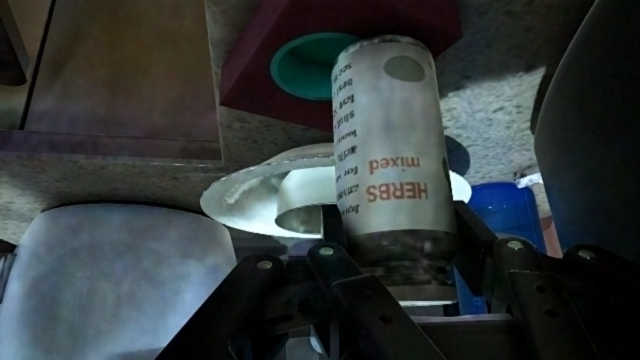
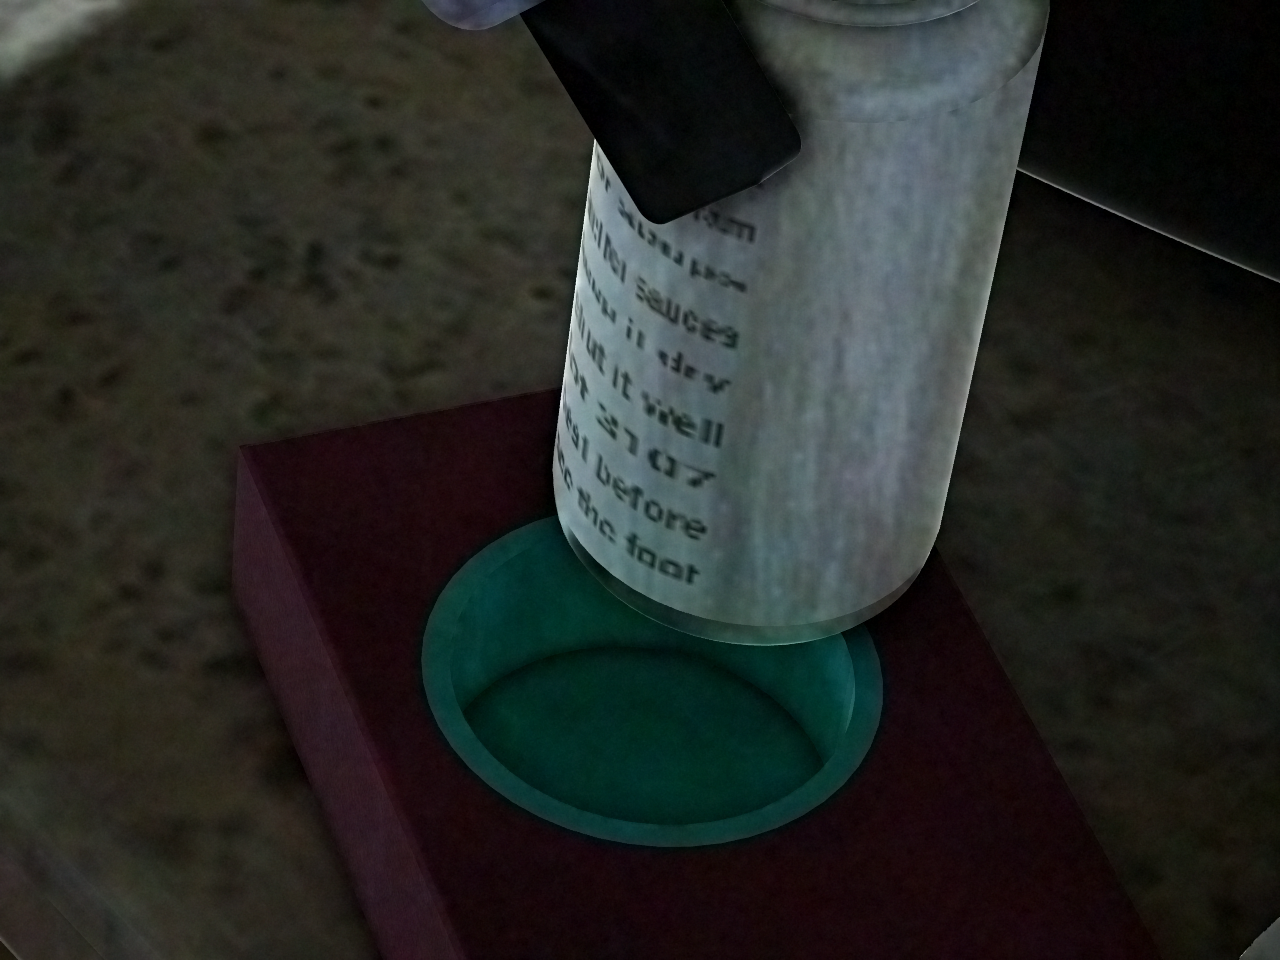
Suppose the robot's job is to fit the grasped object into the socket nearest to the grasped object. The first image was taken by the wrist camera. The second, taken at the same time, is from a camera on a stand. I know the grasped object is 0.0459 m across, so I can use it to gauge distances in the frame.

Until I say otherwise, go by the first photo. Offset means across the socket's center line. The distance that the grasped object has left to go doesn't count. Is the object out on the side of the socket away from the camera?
No
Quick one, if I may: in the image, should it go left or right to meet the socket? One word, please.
left
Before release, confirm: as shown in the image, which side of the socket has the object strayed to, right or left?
Right
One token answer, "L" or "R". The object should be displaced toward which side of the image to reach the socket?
L
